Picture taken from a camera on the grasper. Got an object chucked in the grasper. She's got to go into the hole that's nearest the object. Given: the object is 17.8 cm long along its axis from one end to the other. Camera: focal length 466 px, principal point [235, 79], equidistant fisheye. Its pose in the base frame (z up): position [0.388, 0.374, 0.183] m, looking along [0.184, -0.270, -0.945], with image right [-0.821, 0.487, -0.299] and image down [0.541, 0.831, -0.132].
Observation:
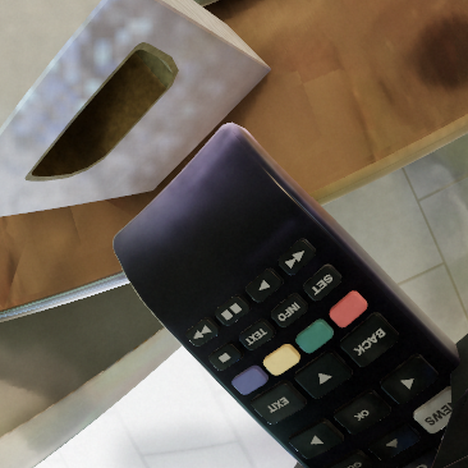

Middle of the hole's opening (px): [108, 120]
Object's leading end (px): [174, 180]
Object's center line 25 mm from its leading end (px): [243, 259]
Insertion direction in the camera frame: [-0.66, -0.69, 0.30]
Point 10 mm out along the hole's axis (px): [130, 148]
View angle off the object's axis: 77°
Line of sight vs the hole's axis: 66°
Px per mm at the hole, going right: 3.8
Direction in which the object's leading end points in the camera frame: [-0.66, -0.69, 0.30]

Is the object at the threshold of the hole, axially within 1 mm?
No
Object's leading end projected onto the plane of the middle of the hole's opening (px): [117, 109]
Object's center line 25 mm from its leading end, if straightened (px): [243, 259]

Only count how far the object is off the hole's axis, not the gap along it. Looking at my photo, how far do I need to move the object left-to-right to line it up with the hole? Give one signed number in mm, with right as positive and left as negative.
-3 mm

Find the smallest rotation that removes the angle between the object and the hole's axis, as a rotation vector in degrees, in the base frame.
[0, 0, 0]

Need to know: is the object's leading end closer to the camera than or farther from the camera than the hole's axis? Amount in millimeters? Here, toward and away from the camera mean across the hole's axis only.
2 mm closer

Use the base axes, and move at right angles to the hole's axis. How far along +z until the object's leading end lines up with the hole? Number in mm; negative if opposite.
-1

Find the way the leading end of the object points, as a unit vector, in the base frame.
[0.22, -0.98, 0.01]
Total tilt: 0°
